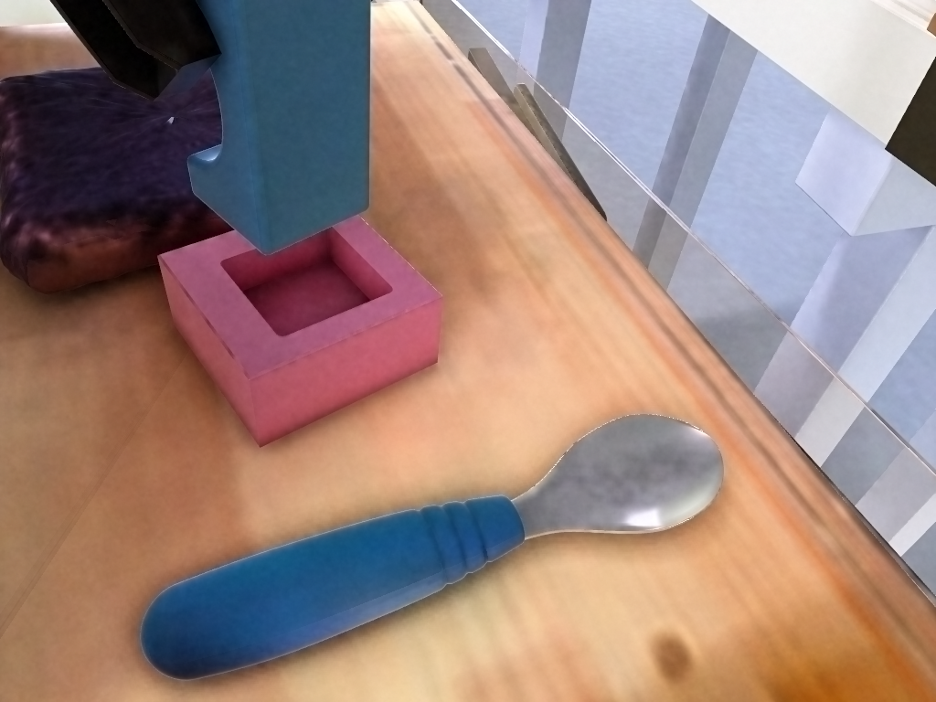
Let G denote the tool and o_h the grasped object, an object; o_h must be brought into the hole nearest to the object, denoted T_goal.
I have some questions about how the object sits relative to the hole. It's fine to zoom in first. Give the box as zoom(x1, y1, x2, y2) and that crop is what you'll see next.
zoom(0, 0, 570, 570)
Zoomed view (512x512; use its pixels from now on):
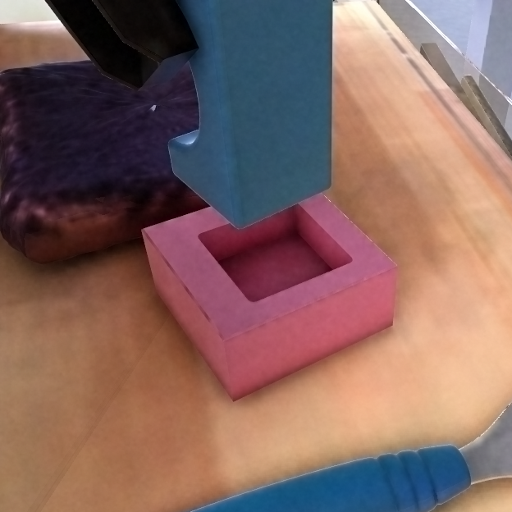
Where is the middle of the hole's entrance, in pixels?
(275, 247)
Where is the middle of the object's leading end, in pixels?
(253, 182)
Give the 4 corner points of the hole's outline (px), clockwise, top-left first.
(195, 234), (295, 200), (355, 260), (251, 303)
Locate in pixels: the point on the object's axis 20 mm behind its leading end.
(247, 113)
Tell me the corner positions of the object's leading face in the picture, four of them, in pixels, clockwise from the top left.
(171, 174), (265, 138), (333, 189), (238, 233)
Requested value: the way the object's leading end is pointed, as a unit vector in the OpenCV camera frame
[-0.10, 0.69, 0.72]
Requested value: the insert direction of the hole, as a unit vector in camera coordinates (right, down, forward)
[-0.09, 0.70, 0.71]
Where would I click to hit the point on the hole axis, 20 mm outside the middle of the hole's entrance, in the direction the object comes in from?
(270, 190)
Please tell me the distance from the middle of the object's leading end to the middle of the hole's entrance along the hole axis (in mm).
24 mm
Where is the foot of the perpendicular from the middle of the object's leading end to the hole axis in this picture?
(269, 177)
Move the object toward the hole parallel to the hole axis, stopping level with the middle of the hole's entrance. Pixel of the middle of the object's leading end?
(260, 253)
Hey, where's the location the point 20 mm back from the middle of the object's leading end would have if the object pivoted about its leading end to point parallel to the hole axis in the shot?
(246, 113)
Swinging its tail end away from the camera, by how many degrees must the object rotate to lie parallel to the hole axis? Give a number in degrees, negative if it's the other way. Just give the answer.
1
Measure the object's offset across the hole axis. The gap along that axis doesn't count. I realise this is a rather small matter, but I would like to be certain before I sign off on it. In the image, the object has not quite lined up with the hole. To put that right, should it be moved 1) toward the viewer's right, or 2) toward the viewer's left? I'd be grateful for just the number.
1
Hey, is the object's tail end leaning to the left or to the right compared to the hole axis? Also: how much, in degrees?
0°
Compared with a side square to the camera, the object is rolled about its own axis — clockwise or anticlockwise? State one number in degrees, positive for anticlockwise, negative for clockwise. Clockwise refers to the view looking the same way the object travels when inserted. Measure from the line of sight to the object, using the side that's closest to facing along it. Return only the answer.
32
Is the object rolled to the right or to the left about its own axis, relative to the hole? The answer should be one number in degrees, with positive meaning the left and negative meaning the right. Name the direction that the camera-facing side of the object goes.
-7
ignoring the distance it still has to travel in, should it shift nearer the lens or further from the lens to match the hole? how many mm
further from the lens, 2 mm
